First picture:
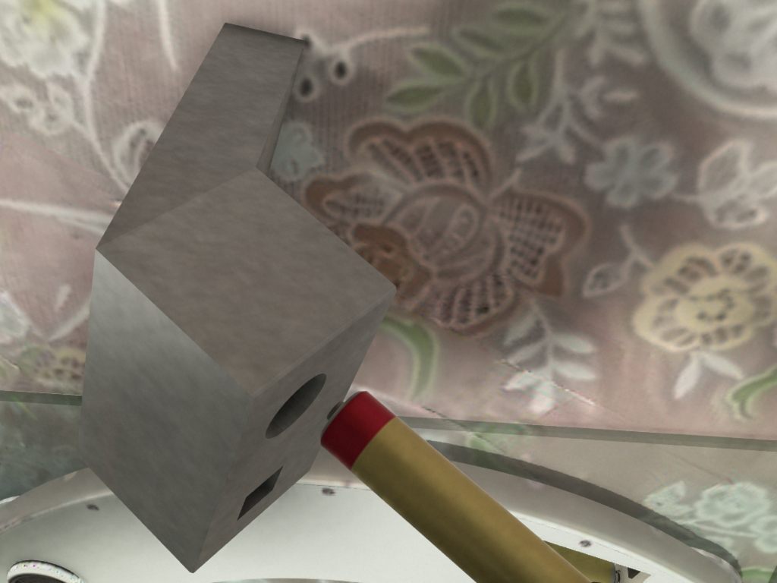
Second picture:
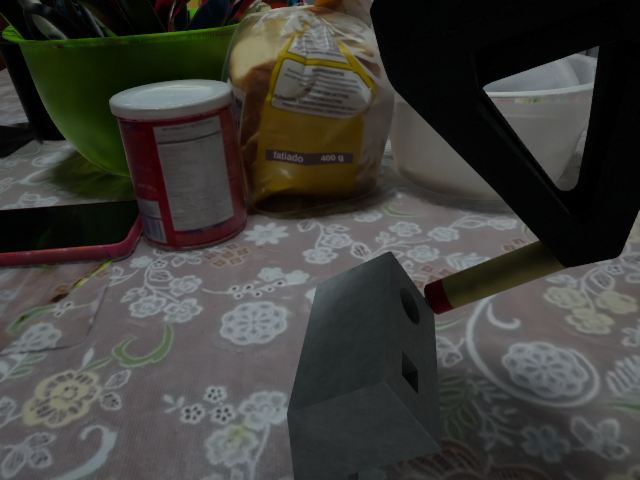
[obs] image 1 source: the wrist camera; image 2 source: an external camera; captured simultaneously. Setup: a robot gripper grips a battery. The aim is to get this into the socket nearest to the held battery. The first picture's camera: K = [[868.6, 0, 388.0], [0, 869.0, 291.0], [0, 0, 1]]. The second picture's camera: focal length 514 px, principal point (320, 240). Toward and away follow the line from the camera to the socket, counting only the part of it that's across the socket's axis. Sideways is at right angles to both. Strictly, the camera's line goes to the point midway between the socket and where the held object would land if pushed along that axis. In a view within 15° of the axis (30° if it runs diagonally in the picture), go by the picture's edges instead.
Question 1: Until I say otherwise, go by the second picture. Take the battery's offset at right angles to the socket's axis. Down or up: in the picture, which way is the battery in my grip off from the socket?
down

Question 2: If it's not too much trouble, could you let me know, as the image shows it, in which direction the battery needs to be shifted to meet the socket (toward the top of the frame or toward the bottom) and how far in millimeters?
Toward the top of the frame, 0.7 mm

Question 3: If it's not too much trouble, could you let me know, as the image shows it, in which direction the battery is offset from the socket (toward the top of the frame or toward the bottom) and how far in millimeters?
Toward the bottom of the frame, 0.7 mm

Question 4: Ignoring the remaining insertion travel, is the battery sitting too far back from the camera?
Yes.
